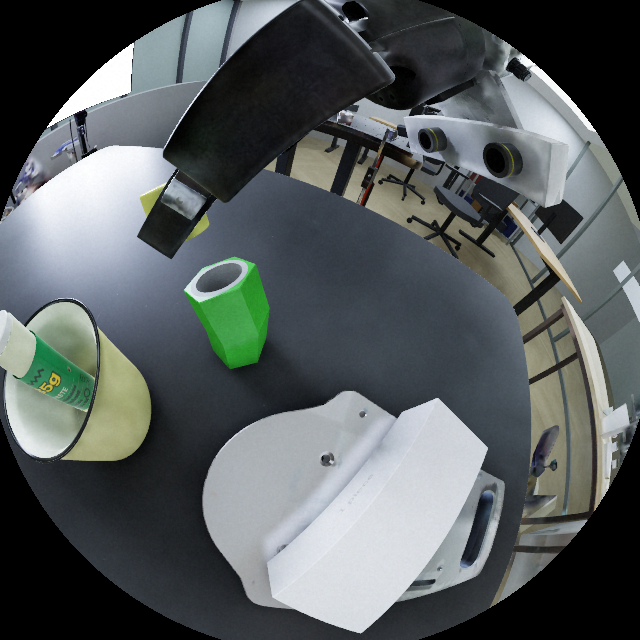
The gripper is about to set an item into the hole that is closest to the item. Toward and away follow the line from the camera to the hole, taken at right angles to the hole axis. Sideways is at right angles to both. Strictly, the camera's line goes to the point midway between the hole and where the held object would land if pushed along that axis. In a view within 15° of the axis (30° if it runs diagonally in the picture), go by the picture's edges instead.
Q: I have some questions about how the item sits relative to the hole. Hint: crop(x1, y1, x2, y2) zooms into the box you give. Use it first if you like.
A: crop(100, 170, 310, 380)
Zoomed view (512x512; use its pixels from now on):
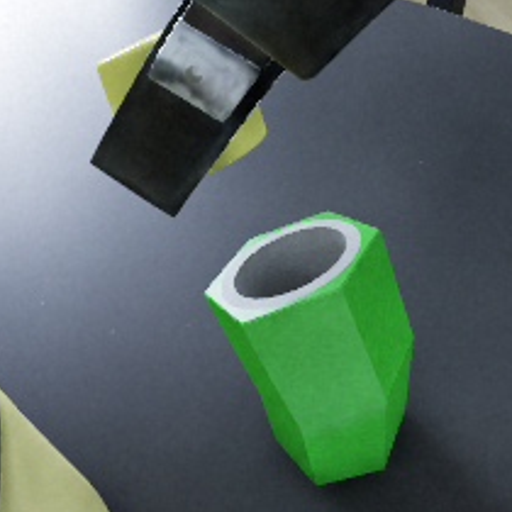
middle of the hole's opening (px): (288,260)
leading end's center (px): (203,156)
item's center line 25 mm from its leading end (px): (167,52)
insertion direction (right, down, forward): [0.10, 0.71, 0.70]
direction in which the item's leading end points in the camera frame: [0.08, 0.70, 0.71]
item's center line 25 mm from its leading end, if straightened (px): (166,52)
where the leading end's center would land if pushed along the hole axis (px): (256,280)

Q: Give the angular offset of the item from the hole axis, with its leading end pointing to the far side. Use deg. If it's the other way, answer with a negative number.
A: 1

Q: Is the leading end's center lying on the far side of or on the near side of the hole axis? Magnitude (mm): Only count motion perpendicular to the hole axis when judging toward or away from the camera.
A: near side, 2.1 mm

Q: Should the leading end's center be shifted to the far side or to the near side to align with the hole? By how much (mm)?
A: far side, 2.1 mm
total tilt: 1°
